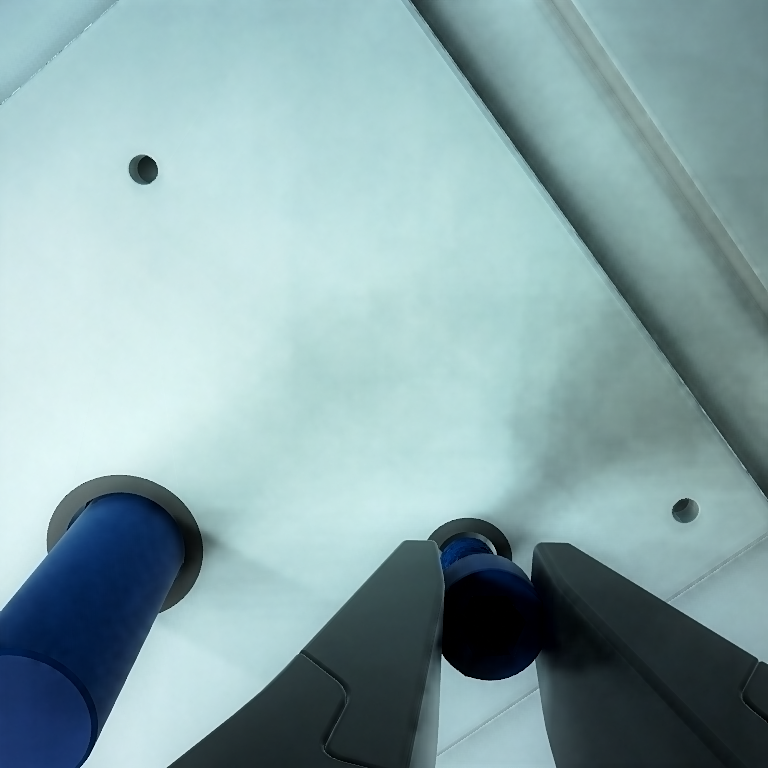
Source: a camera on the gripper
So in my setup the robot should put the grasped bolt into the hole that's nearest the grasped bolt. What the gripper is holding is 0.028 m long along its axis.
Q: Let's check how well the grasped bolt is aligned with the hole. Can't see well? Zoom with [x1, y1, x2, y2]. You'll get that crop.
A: [330, 470, 580, 720]
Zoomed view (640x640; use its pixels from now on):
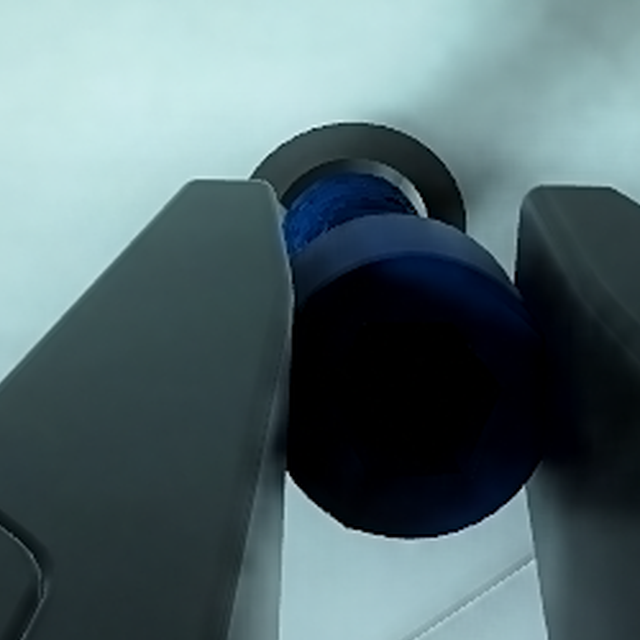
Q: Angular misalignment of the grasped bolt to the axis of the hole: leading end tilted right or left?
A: left
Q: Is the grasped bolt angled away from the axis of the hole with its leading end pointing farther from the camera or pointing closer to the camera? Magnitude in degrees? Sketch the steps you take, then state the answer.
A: If it were straight, the grasped bolt would be seen about 26° from end-on
It's seen about 14° from end-on
Its tail end leans 26 - 14 = 12° closer to the camera, so its leading end points farther from the camera
=> farther, 12°
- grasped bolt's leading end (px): [351, 242]
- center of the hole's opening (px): [350, 231]
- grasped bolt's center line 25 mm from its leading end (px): [403, 375]
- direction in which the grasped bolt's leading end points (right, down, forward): [0.00, -0.04, 1.00]
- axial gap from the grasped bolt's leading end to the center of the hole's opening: 1.7 mm
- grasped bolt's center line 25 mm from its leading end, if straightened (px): [404, 490]
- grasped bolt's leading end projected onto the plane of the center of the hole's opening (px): [348, 228]
